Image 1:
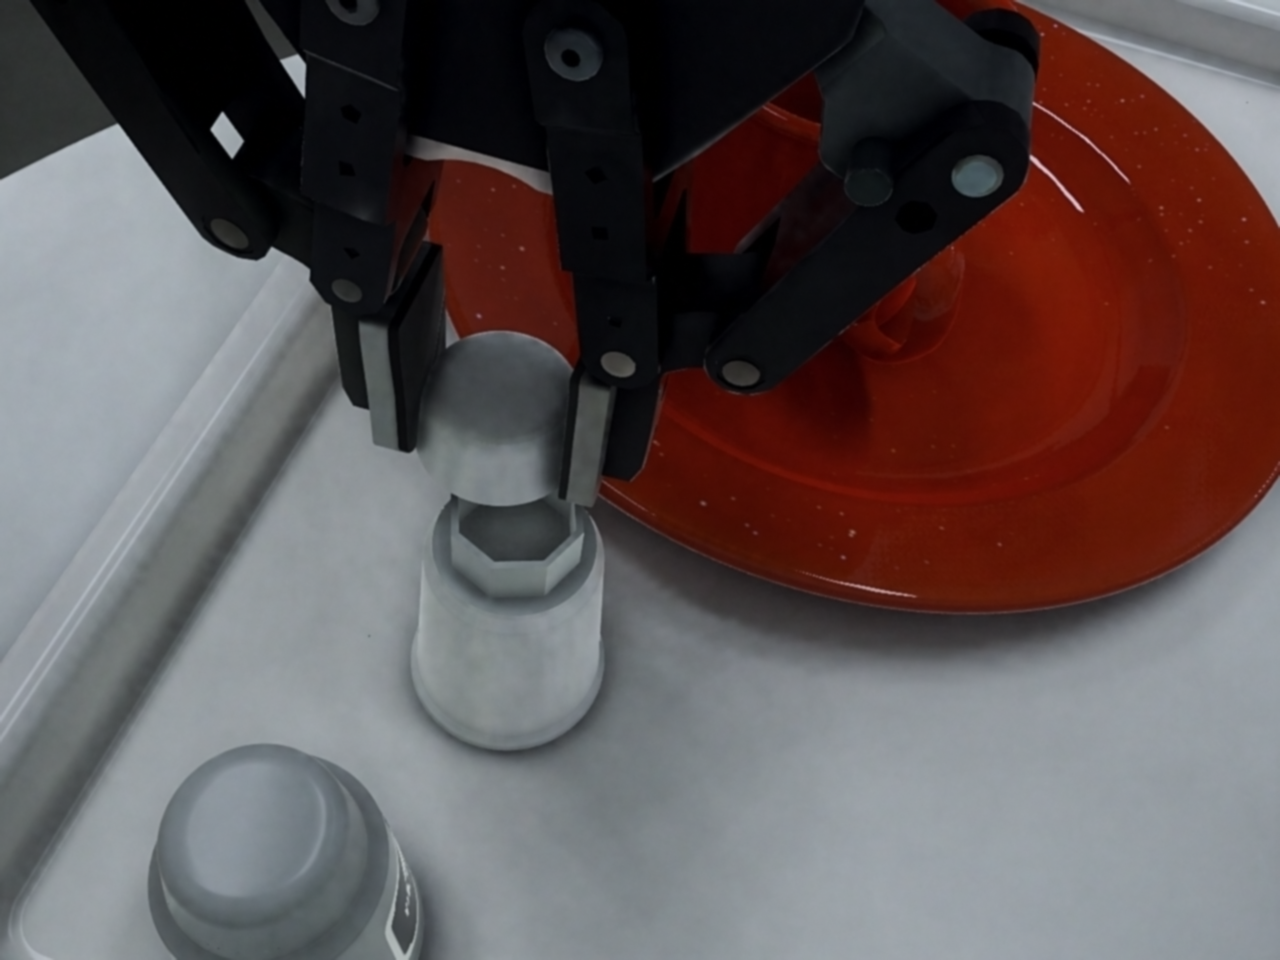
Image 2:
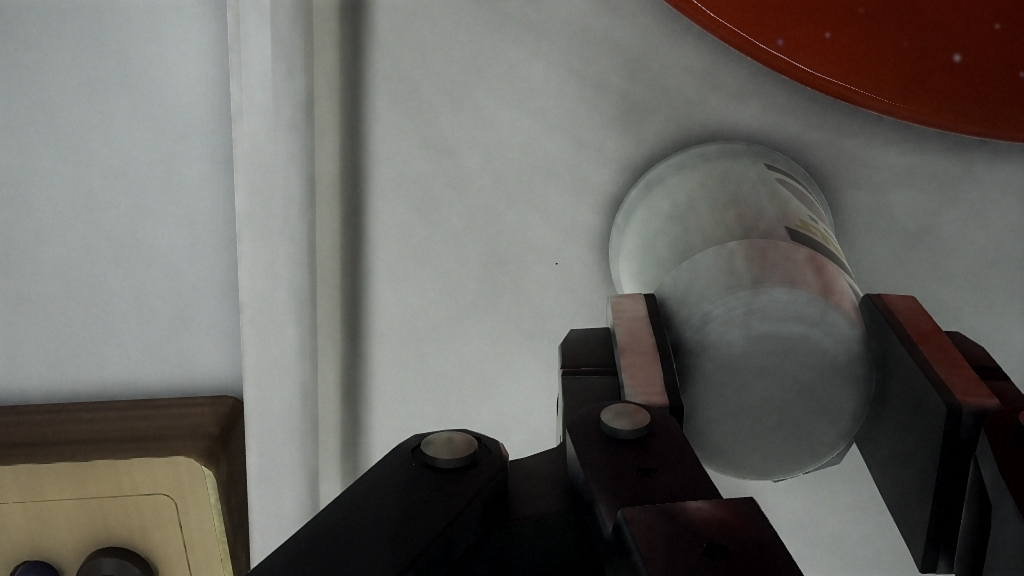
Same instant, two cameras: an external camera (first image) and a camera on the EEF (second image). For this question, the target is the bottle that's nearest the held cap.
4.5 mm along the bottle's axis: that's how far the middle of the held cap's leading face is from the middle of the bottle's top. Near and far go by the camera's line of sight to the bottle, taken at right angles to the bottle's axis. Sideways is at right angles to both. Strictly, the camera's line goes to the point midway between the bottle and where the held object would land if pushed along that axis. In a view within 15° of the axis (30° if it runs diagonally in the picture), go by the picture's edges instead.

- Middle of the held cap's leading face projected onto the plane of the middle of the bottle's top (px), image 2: (743, 331)

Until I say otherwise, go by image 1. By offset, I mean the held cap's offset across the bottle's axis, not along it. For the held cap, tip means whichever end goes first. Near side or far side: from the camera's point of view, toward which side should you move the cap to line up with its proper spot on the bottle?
Near side

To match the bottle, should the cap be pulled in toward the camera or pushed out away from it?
Pulled in

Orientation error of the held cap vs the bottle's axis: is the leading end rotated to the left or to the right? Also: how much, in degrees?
0°

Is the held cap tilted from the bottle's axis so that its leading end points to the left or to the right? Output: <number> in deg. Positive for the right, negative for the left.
0

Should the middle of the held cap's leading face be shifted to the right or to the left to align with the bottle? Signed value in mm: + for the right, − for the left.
3.7

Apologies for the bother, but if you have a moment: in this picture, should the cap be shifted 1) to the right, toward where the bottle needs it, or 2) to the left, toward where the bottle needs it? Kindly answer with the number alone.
1
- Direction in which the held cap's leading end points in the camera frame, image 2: [0.01, -0.38, 0.92]
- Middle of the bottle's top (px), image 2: (786, 407)
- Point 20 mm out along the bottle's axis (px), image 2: (816, 479)
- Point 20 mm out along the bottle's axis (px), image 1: (520, 449)
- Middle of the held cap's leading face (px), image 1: (500, 434)
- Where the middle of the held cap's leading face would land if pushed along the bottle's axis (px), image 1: (500, 448)

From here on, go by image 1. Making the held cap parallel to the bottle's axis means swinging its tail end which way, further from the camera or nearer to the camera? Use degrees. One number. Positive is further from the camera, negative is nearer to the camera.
0
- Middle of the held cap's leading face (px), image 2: (749, 345)
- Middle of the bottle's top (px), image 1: (516, 510)
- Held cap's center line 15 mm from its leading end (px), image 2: (768, 394)
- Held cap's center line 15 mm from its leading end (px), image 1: (502, 386)
